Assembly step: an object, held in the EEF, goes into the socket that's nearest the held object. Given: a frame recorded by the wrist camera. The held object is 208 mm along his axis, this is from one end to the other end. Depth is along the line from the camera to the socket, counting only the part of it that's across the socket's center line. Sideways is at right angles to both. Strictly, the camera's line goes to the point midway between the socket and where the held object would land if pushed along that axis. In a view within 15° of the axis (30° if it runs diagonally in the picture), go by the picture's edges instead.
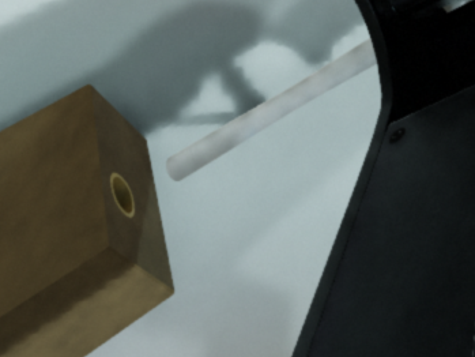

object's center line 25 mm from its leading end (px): (244, 127)
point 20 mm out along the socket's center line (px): (190, 152)
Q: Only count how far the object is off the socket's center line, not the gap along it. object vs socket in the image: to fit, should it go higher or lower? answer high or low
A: high
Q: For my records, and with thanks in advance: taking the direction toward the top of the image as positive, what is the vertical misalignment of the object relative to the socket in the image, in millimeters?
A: -1.7 mm
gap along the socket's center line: 14.9 mm
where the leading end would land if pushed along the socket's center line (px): (124, 200)
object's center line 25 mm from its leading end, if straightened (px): (254, 119)
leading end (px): (175, 168)
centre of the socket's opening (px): (122, 194)
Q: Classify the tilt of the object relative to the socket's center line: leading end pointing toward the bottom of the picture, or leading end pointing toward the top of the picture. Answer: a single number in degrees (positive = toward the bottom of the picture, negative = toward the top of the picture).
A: -1
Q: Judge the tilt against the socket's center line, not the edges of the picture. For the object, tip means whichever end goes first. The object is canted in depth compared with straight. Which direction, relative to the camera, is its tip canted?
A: Away from the camera
